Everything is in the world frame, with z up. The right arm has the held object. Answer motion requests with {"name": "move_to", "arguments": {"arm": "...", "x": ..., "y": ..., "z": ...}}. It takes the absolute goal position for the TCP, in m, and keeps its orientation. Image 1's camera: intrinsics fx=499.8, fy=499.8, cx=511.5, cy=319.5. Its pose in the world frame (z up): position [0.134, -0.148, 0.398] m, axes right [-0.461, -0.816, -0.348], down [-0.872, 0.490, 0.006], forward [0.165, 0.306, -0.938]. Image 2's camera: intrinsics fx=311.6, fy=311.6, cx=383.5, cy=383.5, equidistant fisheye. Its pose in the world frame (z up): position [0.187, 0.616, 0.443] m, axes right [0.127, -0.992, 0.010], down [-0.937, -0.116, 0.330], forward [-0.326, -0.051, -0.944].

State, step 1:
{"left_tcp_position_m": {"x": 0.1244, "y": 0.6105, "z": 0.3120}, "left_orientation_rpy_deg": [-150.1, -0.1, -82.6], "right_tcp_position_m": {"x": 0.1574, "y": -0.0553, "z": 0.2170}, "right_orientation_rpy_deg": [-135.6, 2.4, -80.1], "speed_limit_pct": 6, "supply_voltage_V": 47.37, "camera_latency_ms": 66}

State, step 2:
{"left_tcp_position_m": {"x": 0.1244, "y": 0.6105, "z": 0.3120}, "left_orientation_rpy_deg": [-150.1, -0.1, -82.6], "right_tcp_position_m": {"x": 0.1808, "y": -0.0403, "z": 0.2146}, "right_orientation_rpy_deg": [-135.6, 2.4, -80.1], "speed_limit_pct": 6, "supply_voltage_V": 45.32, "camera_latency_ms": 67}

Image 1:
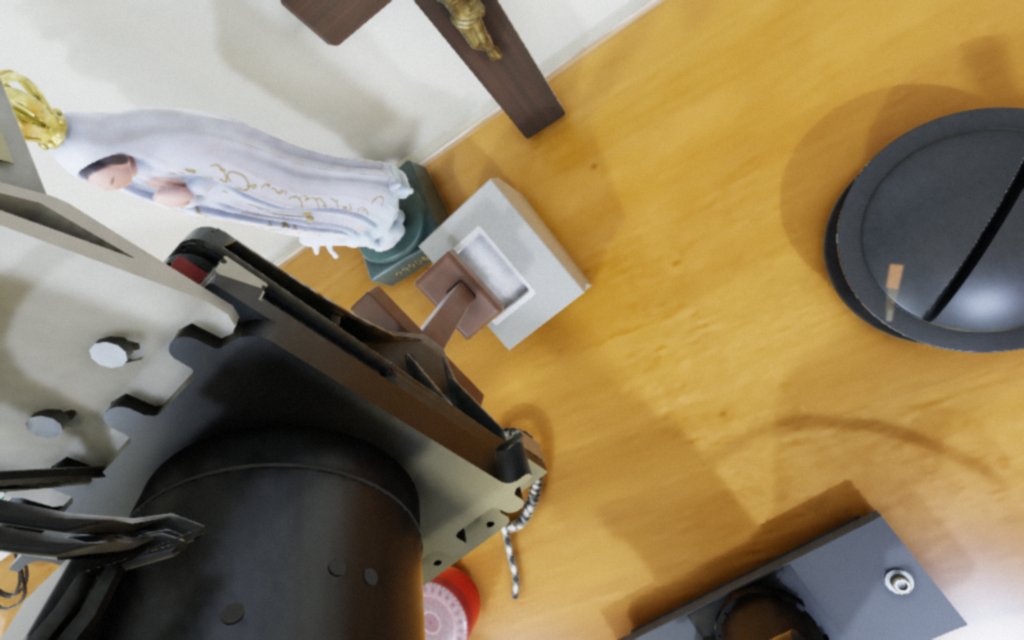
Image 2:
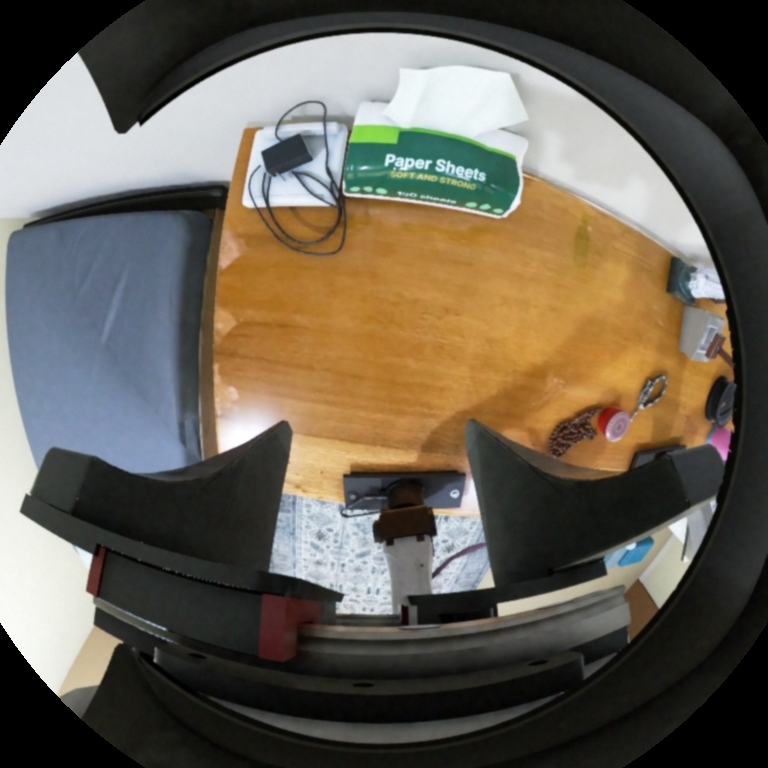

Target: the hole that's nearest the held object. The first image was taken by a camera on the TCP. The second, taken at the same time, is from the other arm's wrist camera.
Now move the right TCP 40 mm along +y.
{"name": "move_to", "arguments": {"arm": "right", "x": 0.1808, "y": -0.0003, "z": 0.2146}}

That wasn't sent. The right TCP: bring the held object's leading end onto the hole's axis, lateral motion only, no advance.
{"name": "move_to", "arguments": {"arm": "right", "x": 0.1789, "y": -0.0537, "z": 0.2139}}
